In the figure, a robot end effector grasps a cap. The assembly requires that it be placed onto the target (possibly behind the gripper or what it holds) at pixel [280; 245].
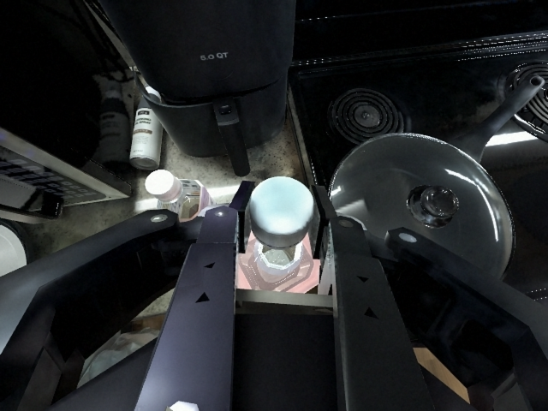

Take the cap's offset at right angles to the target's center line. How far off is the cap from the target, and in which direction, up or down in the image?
11 mm up
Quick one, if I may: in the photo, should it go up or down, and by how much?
Down, 11 mm
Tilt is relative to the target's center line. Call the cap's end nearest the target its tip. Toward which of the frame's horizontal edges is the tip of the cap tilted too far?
Toward the bottom edge
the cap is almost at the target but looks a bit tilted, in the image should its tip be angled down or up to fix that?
its tip should be angled up.
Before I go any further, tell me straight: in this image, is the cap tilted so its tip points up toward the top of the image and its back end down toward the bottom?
No
